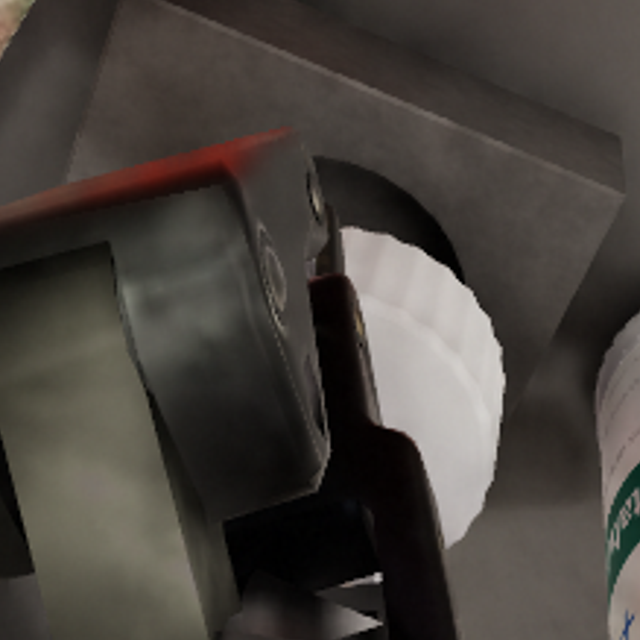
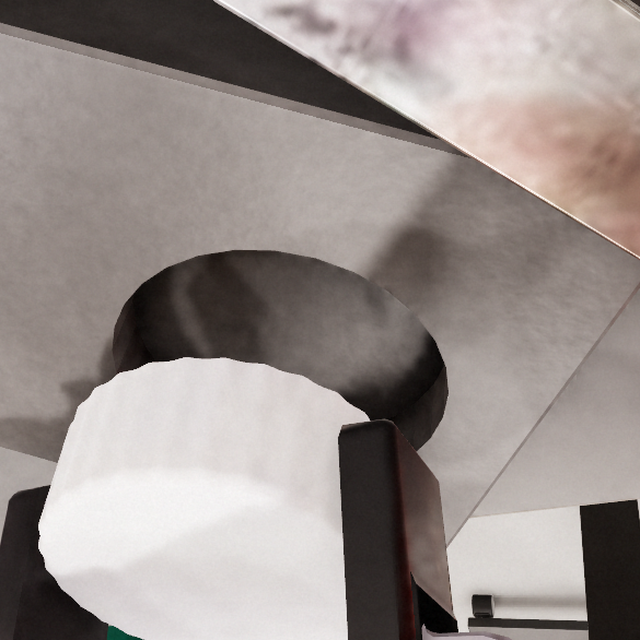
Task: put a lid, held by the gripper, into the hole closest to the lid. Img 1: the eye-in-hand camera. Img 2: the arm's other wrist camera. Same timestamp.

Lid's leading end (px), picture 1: (345, 371)
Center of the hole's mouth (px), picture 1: (314, 295)
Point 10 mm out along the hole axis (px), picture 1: (301, 329)
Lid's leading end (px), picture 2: (231, 472)
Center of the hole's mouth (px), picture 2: (274, 382)
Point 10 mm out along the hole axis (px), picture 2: (262, 431)
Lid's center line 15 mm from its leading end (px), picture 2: (215, 556)
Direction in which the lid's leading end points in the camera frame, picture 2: [0.16, -0.72, 0.68]
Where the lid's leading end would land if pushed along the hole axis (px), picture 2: (245, 413)
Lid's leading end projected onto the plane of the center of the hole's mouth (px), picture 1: (358, 329)
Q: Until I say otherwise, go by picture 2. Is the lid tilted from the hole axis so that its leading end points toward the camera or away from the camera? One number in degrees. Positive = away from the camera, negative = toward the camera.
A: 0.5
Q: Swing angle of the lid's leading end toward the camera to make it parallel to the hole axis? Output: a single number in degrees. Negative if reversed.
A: 0.5
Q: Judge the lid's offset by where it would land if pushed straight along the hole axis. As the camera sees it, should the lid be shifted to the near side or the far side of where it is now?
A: the near side
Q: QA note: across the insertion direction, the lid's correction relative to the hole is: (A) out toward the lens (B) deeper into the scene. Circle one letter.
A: A
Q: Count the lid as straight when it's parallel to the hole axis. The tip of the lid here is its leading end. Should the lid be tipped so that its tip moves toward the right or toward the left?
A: Its tip should move toward the right.
